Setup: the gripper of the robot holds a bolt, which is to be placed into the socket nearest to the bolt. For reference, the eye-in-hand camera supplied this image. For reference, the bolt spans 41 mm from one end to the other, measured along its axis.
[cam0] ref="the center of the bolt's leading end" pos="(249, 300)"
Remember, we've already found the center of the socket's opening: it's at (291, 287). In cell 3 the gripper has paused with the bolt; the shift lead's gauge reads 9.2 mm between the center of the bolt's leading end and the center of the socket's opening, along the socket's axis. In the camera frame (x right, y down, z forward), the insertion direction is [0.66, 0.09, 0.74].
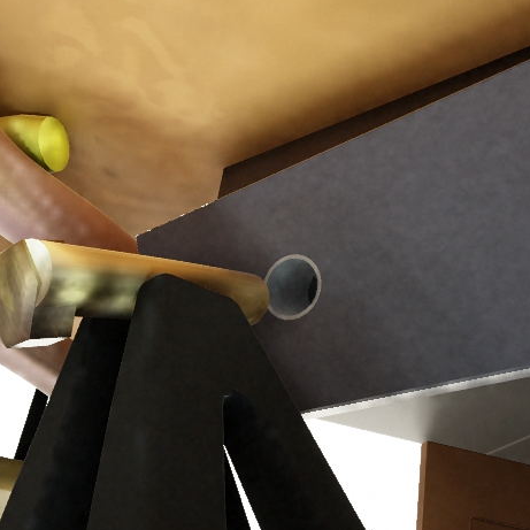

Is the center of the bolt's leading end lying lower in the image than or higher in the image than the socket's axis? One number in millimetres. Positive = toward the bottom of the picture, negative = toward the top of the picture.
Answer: +2.6
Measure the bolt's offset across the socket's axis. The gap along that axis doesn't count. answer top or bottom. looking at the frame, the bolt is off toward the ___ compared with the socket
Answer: bottom
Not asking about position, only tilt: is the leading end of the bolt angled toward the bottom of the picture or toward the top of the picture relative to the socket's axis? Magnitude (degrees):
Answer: down, 1°
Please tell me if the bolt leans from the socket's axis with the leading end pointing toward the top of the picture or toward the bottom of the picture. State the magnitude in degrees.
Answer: down, 1°
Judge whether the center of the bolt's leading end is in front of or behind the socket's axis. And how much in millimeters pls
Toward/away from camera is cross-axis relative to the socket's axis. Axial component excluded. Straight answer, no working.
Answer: behind, 0.2 mm
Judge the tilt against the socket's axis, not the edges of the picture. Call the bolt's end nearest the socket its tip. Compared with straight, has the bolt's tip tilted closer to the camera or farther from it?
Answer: Farther from the camera.
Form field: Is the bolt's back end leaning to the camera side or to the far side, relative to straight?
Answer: The back end leans 4° to the camera side.
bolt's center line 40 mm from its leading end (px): (21, 276)
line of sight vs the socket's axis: 38°
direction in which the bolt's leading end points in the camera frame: [0.60, 0.10, 0.79]
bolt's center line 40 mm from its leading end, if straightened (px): (4, 282)
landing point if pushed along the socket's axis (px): (288, 303)
